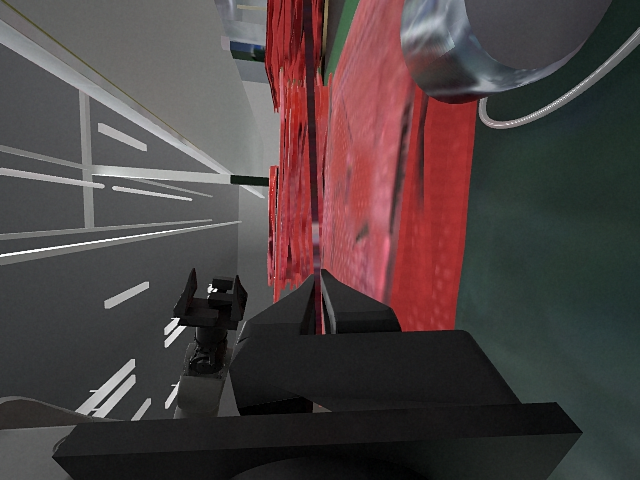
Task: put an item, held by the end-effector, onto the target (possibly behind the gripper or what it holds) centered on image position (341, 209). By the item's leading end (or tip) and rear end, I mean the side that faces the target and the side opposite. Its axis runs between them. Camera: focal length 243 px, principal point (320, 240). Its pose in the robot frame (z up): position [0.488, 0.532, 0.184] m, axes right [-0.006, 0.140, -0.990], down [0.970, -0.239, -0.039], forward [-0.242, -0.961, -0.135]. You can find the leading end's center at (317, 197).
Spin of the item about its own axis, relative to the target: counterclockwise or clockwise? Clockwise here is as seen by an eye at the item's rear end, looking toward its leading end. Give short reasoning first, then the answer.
Across its leading end, its midline runs from (311, 9) to (321, 327)
Matched to the target, that would run from (312, 31) to (322, 341)
So it's rolled about 11° clockwise
Answer: Clockwise
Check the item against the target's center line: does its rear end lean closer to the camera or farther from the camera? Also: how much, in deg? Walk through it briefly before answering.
If it were straight, the item would be seen about 83° from end-on
It's seen about 90° from end-on
Its rear end leans 90 - 83 = 7° farther from the camera, so its leading end points closer to the camera
Answer: 7° farther
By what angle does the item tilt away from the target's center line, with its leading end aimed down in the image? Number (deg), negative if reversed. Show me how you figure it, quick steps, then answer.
Leading end at (317, 197)
10 mm back along its center line: (305, 197)
If it were straight, that would be at (305, 196)
The difference has a component of 1.1 px down in the image
At about 1.26 px/mm, that's 1.1 / 1.26 = 0.9 mm
Its rear end leans asin(0.9 / 10) = 5° that way, so its leading end points up in the image
Answer: -5
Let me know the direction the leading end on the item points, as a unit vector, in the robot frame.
[-0.04, 0.14, -0.99]
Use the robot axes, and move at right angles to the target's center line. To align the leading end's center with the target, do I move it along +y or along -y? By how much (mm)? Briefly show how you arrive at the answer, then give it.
Move down in the image ≈ 8.7 mm, along [0.92, -0.39, 0.00]
Move farther from the camera ≈ -2.7 mm, along [-0.39, -0.92, 0.00]
y: 8.7 × -0.39 + -2.7 × -0.92 = -0.9 mm
Answer: 0.9 mm -y
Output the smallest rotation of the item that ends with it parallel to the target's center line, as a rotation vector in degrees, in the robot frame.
[-8, -2, 0]
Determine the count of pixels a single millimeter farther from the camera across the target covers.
0.3
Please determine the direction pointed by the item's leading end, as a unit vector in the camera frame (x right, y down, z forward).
[1.00, -0.03, 0.01]
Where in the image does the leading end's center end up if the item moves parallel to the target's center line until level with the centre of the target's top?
(341, 199)
